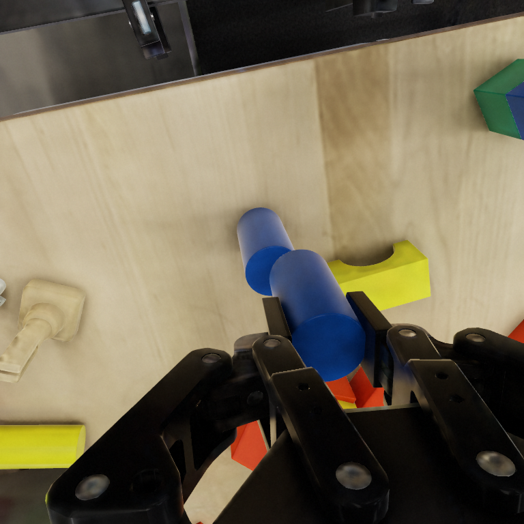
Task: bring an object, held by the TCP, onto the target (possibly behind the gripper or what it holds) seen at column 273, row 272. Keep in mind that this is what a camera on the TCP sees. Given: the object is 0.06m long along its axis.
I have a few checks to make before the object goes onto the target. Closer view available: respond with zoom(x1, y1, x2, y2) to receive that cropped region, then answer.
zoom(220, 140, 460, 380)
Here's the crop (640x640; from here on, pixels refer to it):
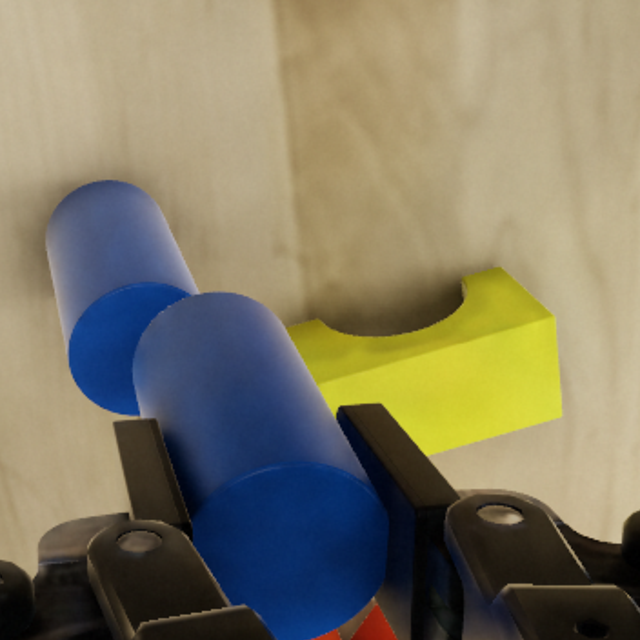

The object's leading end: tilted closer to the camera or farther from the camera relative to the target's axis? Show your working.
Leading end at [212, 365]
50 mm back along its center line: [270, 519]
If it were straight, that would be at [285, 533]
The difference has a component of 17.9 px closer to the camera
At about 5.55 px/mm, that's 17.9 / 5.55 = 3.2 mm
Its tail end leans asin(3.2 / 50) = 4° that way, so its leading end points farther from the camera
Final answer: Farther

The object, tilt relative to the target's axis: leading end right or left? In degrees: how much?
1° right

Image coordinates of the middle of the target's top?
[143, 352]

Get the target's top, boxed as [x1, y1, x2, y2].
[67, 284, 218, 417]

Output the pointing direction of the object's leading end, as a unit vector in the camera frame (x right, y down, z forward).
[-0.08, -0.40, 0.91]

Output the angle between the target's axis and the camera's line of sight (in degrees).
29

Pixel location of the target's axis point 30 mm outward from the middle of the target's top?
[170, 435]

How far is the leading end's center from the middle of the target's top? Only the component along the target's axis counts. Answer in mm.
14.7 mm

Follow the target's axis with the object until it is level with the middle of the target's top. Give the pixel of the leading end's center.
[196, 329]

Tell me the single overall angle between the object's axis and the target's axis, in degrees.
4
